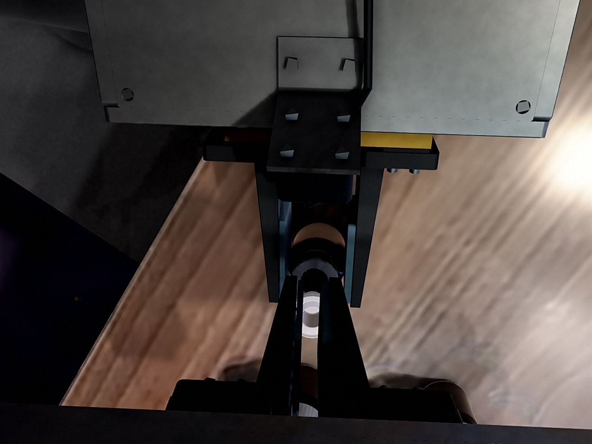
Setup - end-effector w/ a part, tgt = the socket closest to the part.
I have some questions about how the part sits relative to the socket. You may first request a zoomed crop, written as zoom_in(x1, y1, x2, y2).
zoom_in(260, 260, 360, 360)
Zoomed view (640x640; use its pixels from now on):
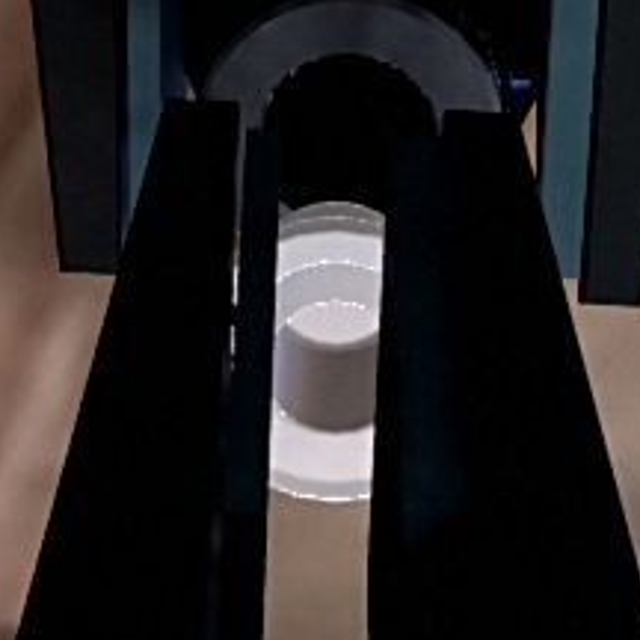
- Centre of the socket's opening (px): [348, 142]
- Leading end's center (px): [336, 276]
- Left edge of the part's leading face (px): [253, 266]
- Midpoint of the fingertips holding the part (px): [331, 351]
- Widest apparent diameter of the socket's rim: 179 px
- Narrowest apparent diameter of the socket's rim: 165 px
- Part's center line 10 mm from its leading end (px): [335, 350]
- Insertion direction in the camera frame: [0.09, -0.26, 0.96]
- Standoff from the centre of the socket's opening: 6.0 mm
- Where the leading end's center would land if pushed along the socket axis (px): [341, 237]
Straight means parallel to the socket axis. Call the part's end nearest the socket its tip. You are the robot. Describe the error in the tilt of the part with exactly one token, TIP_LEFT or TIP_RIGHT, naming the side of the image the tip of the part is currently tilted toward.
TIP_LEFT
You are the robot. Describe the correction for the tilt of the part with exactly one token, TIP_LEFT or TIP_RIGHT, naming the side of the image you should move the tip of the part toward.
TIP_RIGHT
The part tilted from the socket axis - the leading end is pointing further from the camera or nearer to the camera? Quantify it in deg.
Nearer, 0.7°
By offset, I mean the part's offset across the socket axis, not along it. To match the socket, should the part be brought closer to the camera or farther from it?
Closer
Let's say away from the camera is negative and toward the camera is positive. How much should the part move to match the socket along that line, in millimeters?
+6.3 mm
